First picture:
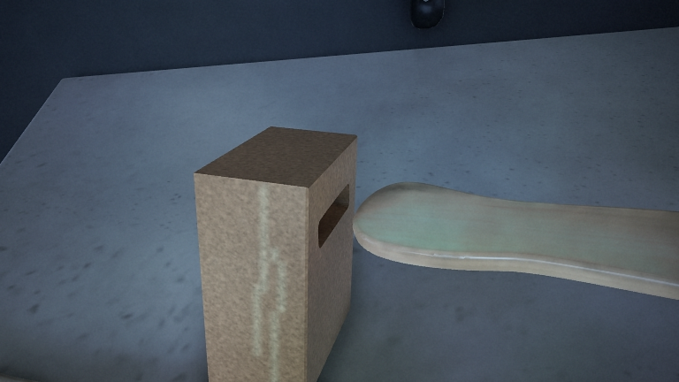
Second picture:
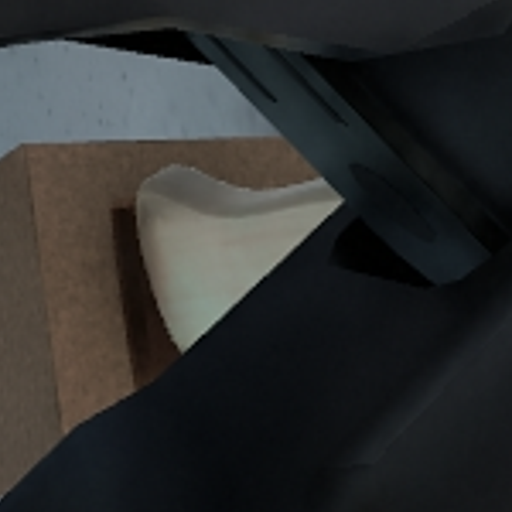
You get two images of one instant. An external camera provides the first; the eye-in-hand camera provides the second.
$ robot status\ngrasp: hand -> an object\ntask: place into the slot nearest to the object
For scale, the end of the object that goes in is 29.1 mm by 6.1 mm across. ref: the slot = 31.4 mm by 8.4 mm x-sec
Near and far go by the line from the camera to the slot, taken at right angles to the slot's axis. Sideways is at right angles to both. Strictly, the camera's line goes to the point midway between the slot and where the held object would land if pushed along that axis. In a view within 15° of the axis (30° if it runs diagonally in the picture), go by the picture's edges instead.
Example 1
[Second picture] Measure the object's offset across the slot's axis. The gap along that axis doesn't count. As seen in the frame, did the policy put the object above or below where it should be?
Above
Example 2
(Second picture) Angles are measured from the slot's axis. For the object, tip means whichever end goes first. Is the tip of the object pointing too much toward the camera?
No
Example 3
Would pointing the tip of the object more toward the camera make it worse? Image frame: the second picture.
No
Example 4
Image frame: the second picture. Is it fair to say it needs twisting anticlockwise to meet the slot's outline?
No
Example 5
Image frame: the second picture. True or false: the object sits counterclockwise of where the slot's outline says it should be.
True.
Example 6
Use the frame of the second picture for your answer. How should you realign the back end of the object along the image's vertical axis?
Tilt it up
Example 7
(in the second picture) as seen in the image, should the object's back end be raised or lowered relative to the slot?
it should be raised.
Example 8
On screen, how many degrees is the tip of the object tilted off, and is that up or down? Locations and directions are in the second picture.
10°, up
